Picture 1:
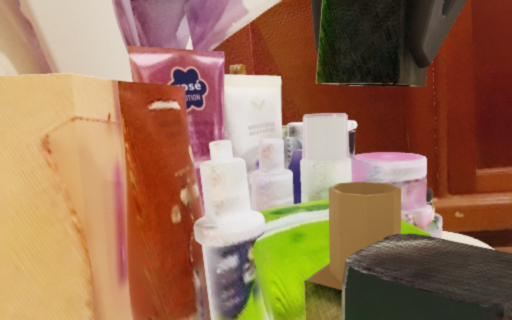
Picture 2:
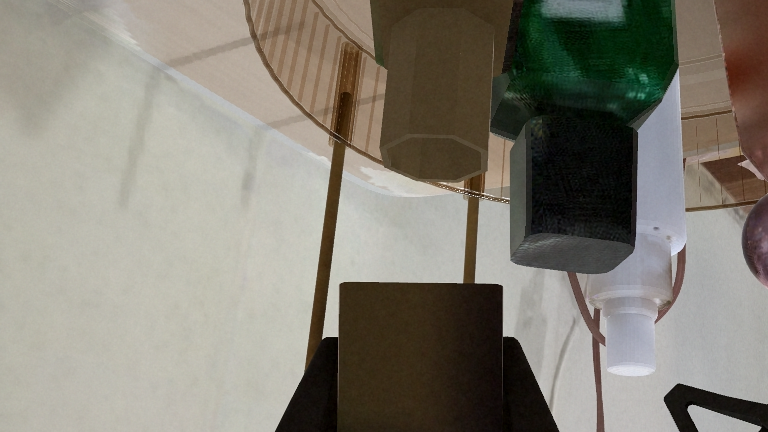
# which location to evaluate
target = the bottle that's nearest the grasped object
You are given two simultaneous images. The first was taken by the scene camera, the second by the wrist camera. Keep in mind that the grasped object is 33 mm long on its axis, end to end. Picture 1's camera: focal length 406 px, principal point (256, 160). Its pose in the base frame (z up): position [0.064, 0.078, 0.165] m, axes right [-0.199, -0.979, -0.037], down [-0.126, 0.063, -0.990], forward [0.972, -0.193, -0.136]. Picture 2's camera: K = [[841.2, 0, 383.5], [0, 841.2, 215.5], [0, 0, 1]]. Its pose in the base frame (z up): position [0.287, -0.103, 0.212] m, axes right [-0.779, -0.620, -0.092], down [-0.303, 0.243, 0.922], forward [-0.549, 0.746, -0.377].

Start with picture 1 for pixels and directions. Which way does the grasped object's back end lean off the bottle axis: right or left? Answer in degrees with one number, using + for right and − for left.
4
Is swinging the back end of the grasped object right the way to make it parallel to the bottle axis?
no
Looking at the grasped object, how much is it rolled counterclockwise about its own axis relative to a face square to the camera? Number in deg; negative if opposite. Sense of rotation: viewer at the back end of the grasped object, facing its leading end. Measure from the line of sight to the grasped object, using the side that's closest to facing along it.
-22
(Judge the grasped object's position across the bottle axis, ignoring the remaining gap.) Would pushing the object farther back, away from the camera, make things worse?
Yes
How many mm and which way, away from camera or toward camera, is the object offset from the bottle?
6.9 mm away from the camera.
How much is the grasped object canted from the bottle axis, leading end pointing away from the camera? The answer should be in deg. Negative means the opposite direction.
1
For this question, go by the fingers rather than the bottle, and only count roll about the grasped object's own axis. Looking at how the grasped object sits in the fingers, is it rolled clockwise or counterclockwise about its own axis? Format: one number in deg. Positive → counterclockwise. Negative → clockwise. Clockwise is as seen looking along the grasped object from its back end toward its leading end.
-2
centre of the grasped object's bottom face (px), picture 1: (372, 84)
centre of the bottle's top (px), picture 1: (364, 188)
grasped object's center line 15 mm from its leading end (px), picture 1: (375, 39)
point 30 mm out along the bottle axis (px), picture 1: (364, 97)
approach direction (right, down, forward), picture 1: [0.04, 0.99, 0.14]
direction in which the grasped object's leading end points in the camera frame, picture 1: [-0.03, 0.99, 0.16]
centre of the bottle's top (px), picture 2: (434, 159)
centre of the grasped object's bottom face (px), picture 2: (420, 310)
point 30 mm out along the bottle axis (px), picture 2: (423, 299)
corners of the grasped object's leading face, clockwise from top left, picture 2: (337, 281), (504, 283), (489, 334), (350, 332)
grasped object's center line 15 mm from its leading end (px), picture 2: (419, 392)
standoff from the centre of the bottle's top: 34.3 mm
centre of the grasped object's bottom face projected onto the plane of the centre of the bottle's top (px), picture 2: (433, 143)
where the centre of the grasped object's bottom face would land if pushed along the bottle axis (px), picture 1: (371, 184)
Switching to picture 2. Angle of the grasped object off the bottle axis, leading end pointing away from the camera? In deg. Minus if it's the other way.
1
